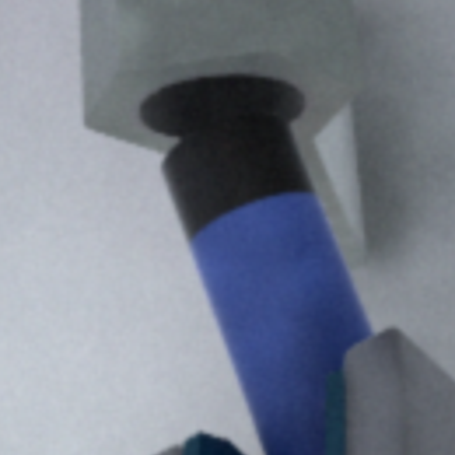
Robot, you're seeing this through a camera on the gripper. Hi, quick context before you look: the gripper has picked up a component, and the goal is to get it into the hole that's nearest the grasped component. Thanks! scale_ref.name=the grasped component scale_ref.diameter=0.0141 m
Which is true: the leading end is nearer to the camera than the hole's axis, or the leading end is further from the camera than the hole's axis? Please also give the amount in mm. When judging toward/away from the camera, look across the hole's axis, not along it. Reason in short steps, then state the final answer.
Leading end at [219, 133], hole at [223, 109]
Gap along the axis ≈ 3.8 mm
Pushed straight in, it lands at [217, 99]
Its miss has a component of 10.4 px nearer to the camera
Scale that way ≈ 3.75 px/mm
Offset = 10.4 / 3.75 = 2.8 mm
Answer: nearer, 2.8 mm
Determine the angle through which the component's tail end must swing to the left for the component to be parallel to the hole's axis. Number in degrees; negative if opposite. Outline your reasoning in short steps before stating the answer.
Leading end at [219, 133]
20 mm back along its center line: [287, 307]
If it were straight, that would be at [233, 320]
The difference has a component of 54.9 px to the right
At about 10.17 px/mm, that's 54.9 / 10.17 = 5.4 mm
Its tail end leans asin(5.4 / 20) = 16° that way, so its leading end points to the left
Answer: 16
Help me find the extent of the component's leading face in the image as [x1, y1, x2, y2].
[157, 99, 281, 165]
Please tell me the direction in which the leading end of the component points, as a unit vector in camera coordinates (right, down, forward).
[-0.38, -0.86, 0.33]
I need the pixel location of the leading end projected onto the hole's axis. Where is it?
[225, 142]
